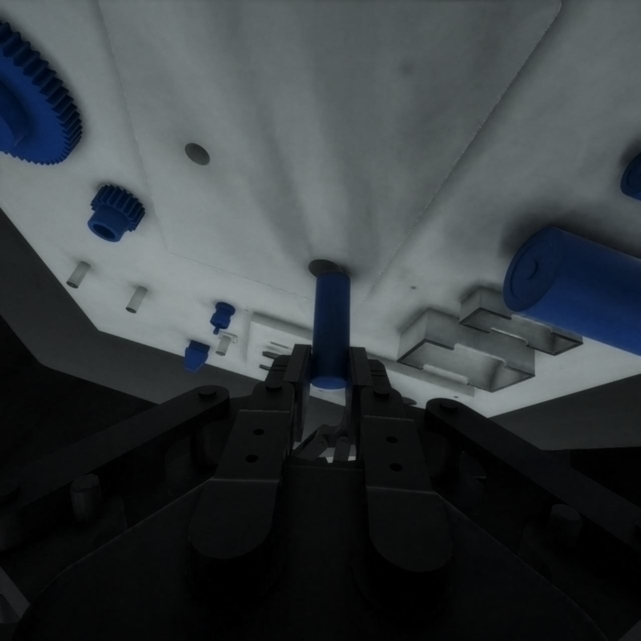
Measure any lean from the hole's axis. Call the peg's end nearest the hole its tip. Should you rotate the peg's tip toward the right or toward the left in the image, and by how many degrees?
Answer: Toward the right, 10.9°
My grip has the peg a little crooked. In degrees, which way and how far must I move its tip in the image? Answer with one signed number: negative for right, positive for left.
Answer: -10.9°
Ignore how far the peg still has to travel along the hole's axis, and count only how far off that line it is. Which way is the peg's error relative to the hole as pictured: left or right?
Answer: Right
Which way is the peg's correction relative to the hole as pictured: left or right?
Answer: Left
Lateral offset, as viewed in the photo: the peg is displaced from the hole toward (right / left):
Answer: Right
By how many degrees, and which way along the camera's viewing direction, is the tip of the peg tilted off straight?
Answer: 1.8° away from the camera
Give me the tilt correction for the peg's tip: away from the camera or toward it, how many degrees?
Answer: Toward the camera, 1.8°
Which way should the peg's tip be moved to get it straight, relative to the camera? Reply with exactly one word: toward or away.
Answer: toward
